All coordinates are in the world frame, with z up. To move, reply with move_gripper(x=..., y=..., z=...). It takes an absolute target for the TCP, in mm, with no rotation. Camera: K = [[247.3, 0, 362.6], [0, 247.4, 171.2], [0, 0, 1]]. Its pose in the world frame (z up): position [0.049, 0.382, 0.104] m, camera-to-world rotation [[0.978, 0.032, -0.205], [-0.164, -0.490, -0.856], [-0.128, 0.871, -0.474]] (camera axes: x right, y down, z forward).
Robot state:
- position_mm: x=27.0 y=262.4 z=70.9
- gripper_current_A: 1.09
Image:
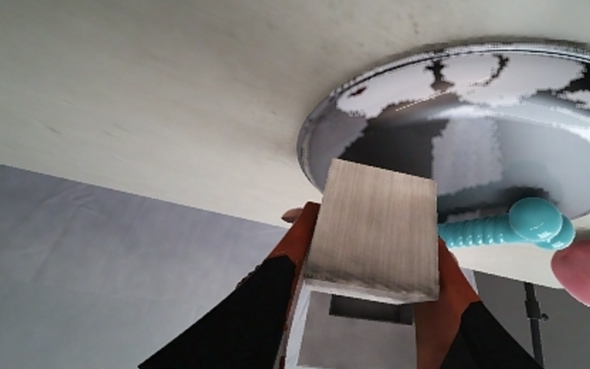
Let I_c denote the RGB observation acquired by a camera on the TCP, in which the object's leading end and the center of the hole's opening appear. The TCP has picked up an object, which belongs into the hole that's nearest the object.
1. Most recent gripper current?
1.09 A
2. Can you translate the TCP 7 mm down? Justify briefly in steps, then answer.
Now at x=27.0 y=262.4 z=70.9
Move by x=0.0 y=0.0 z=-7.0
x: 27.0 + 0.0 = 27.0
y: 262.4 + 0.0 = 262.4
z: 70.9 - 7.0 = 63.9
Answer: move_gripper(x=27.0, y=262.4, z=63.9)
